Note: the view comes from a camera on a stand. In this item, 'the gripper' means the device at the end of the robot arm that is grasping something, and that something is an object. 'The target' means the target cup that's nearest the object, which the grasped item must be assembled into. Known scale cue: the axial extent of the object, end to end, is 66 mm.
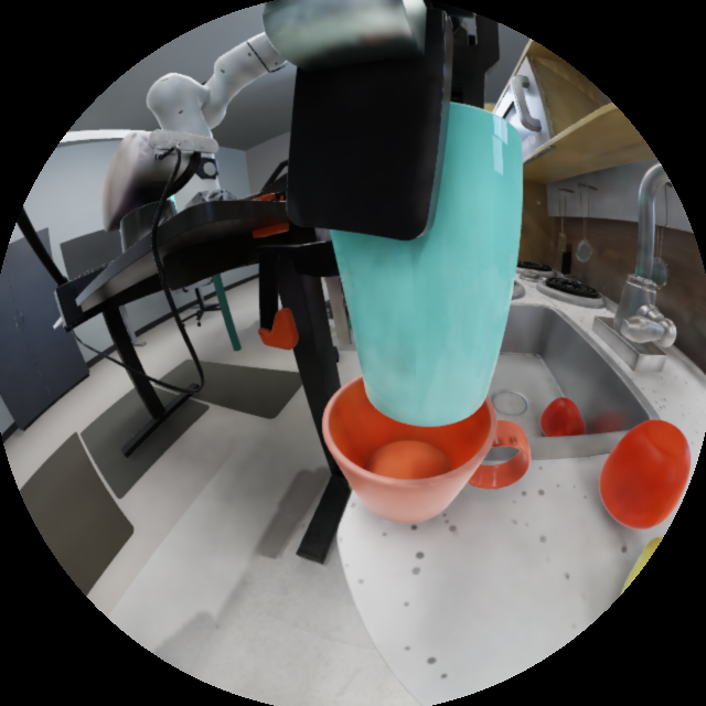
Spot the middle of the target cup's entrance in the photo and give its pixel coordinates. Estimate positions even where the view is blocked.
(409, 409)
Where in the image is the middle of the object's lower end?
(426, 385)
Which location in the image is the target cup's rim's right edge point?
(489, 409)
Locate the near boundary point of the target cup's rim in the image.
(402, 478)
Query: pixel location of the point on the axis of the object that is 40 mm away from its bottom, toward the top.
(425, 246)
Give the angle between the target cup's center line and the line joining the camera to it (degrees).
49°
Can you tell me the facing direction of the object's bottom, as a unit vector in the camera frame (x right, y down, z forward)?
[0.12, 0.88, 0.46]
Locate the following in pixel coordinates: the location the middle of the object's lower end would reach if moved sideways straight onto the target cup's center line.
(410, 384)
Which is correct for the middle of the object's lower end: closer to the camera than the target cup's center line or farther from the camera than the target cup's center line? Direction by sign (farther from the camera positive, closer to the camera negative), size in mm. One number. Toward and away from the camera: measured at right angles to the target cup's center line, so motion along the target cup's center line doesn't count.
-0.4
